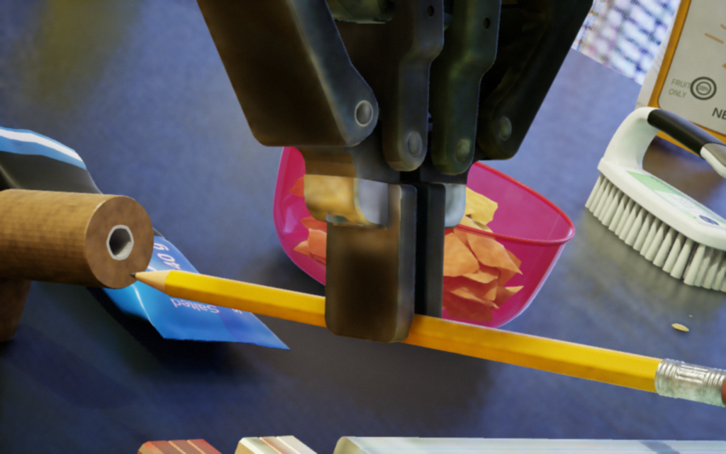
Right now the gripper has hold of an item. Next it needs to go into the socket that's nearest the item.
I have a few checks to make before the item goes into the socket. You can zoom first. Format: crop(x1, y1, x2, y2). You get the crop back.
crop(60, 210, 220, 370)
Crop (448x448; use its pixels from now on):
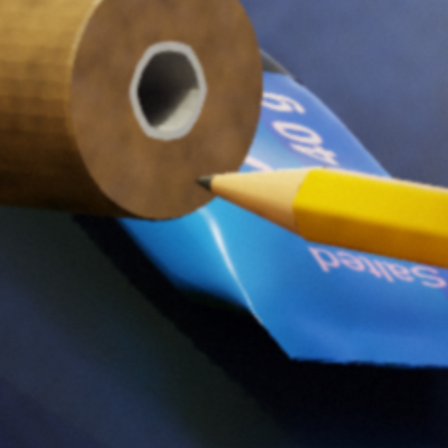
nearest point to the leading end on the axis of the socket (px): [231, 95]
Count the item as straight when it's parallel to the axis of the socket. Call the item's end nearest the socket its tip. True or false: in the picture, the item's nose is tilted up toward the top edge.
True
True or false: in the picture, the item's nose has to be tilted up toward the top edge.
False
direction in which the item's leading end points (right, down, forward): [-0.76, -0.11, 0.64]
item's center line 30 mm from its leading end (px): [421, 223]
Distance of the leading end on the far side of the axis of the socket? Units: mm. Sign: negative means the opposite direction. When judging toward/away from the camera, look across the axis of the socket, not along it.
-4
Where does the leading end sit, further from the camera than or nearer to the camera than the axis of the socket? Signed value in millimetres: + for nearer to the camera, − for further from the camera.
4
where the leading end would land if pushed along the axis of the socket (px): [133, 174]
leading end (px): [196, 181]
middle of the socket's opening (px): [168, 90]
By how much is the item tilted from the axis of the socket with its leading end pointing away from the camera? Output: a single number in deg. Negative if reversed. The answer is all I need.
0
